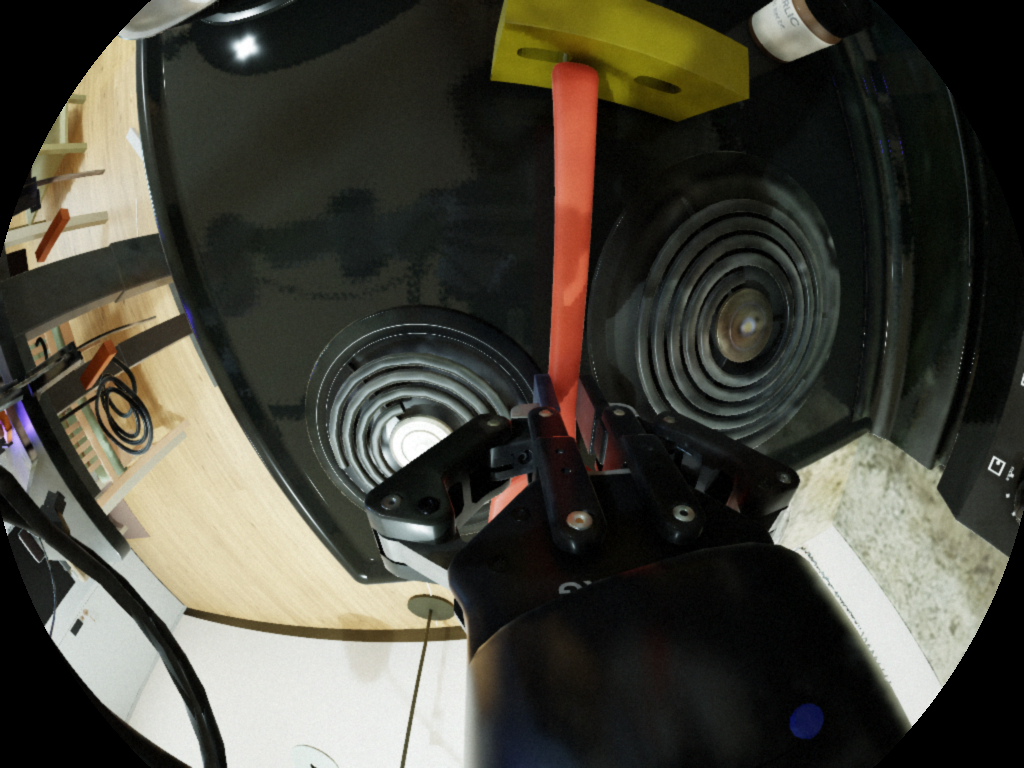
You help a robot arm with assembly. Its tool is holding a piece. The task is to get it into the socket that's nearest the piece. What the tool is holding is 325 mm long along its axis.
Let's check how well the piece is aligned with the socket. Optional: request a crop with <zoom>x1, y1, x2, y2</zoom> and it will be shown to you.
<zoom>470, 20, 660, 210</zoom>
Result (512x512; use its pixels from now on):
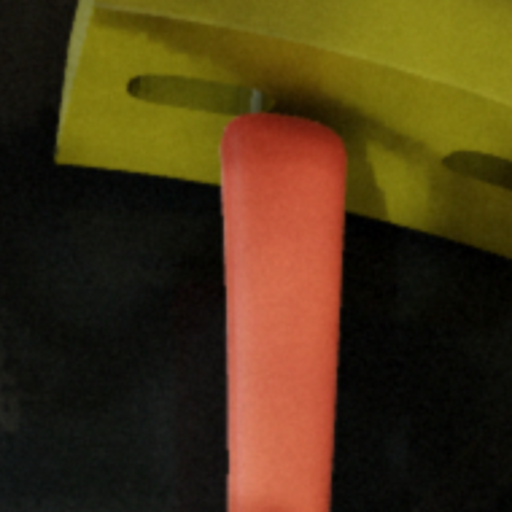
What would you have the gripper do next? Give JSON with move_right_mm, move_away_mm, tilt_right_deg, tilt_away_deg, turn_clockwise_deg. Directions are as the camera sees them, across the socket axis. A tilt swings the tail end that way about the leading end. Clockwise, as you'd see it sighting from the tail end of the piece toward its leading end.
{"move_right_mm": -13.4, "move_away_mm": 0.9, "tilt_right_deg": -4, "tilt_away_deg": 0, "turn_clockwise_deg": 0}
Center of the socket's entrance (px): x=200, y=95
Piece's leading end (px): x=283, y=120
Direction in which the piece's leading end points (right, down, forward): [0.02, -0.91, -0.40]
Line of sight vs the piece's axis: 63°
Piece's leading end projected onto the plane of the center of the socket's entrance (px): x=284, y=101
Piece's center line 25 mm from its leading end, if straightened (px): x=272, y=251
